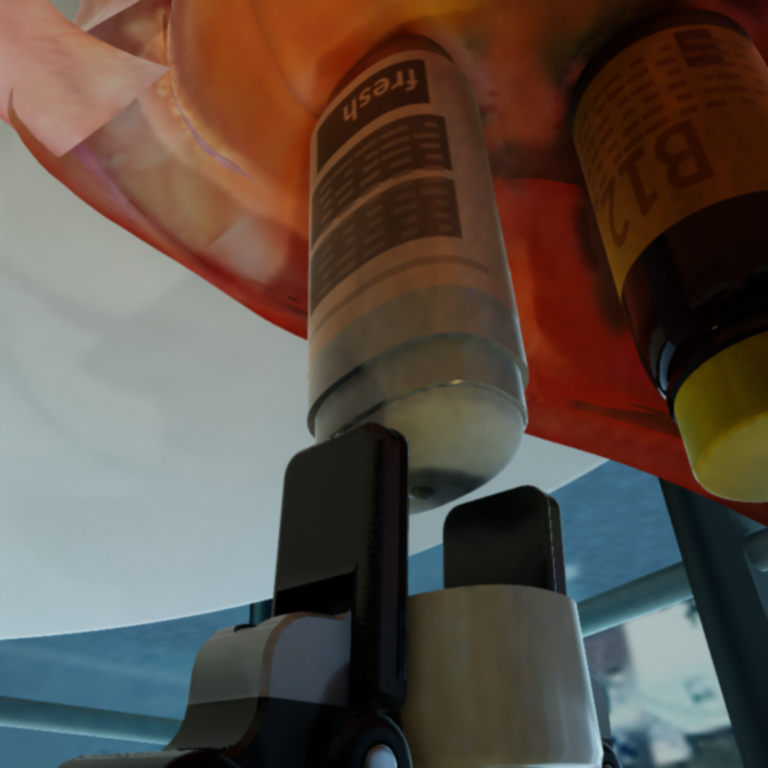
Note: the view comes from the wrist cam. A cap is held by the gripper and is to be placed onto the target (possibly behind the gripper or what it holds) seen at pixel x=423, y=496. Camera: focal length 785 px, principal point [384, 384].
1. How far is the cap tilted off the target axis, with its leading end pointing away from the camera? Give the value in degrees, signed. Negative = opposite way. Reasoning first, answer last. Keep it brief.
If it were straight, the cap would be seen about 72° from end-on
It's seen about 77° from end-on
Its rear end leans 77 - 72 = 5° farther from the camera, so its leading end points closer to the camera
Answer: -5
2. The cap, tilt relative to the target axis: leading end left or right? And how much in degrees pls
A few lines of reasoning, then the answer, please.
Leading end at [431, 627]
10 mm back along its center line: [437, 699]
If it were straight, that would be at [437, 698]
The difference has a component of 0.0 px left
At about 7.08 px/mm, that's 0.0 / 7.08 = 0.0 mm
Its rear end leans asin(0.0 / 10) = 0° that way
Answer: 0°
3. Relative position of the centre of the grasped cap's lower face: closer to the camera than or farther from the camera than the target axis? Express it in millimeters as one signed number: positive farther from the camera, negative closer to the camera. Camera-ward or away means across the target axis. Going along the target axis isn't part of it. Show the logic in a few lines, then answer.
Leading end at [431, 627], target at [423, 496]
Gap along the axis ≈ 23.8 mm
Pushed straight on, it lands at [418, 485]
Its miss has a component of 10.4 px closer to the camera
Scale that way ≈ 2.81 px/mm
Offset = 10.4 / 2.81 = 3.7 mm
Answer: -3.7
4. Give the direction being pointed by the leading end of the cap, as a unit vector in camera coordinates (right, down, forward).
[-0.06, -0.86, 0.51]
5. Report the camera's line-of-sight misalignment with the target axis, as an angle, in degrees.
62°
